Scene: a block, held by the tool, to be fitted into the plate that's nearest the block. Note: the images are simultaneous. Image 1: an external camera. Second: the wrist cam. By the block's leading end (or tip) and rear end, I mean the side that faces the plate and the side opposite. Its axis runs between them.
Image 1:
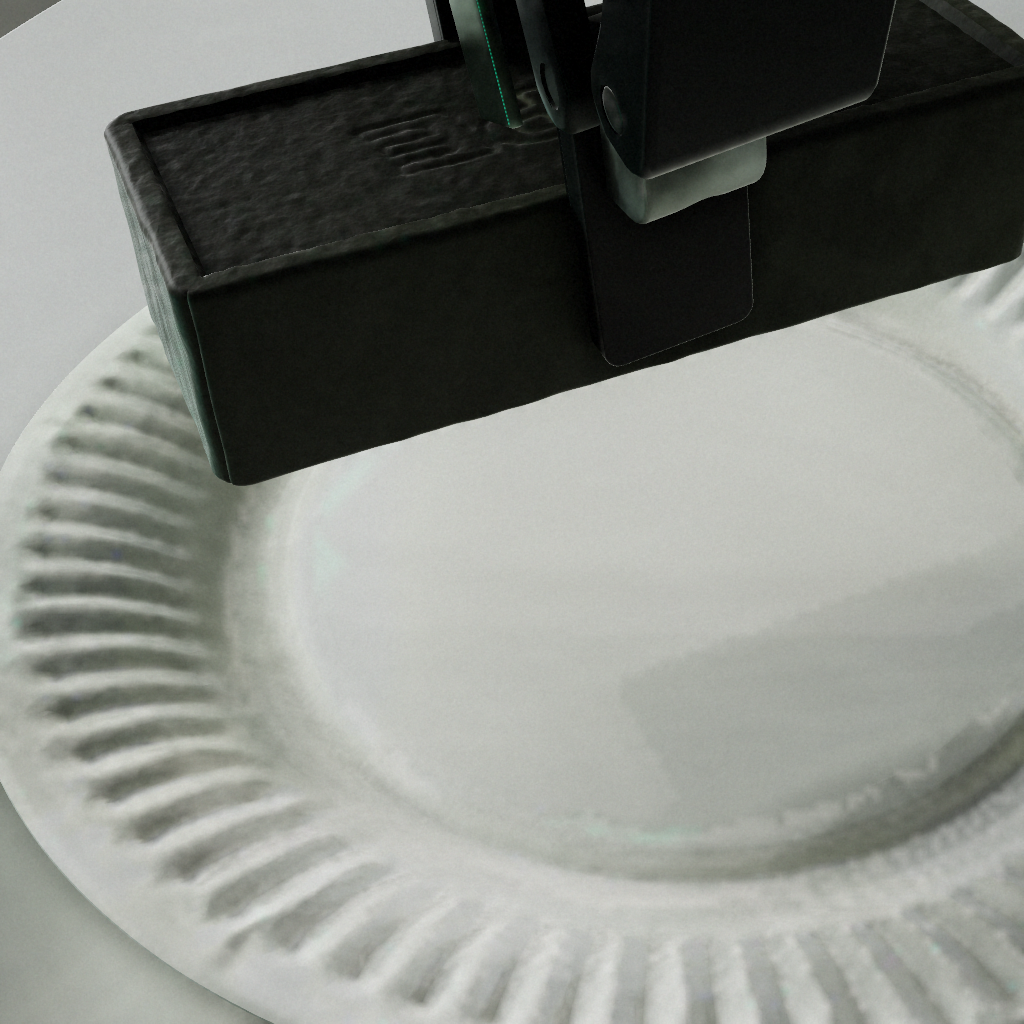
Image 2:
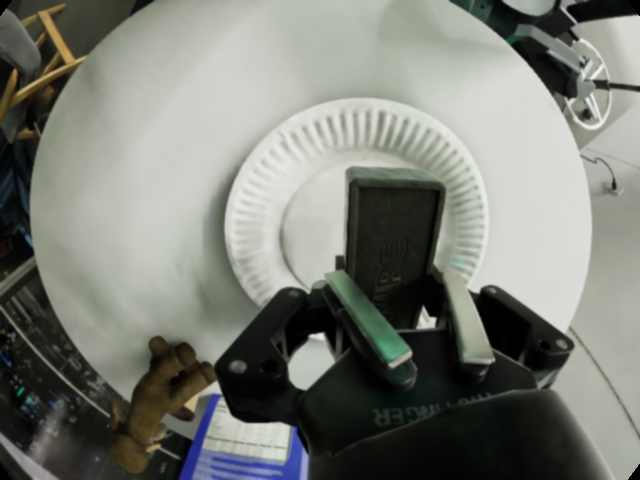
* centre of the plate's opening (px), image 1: (649, 467)
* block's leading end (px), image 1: (585, 279)
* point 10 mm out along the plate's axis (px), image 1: (649, 422)
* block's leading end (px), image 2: (379, 261)
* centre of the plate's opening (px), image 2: (368, 246)
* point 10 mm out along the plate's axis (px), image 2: (370, 252)
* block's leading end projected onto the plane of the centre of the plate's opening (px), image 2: (371, 234)
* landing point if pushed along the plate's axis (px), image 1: (588, 480)
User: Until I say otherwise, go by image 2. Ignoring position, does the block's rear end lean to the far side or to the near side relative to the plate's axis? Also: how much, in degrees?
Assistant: 0 deg
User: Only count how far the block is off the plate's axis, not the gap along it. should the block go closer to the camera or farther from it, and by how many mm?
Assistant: farther from the camera, 10 mm
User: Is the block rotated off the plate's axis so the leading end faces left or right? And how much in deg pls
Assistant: 0 deg
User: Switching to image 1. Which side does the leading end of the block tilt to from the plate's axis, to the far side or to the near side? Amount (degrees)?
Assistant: 0 deg
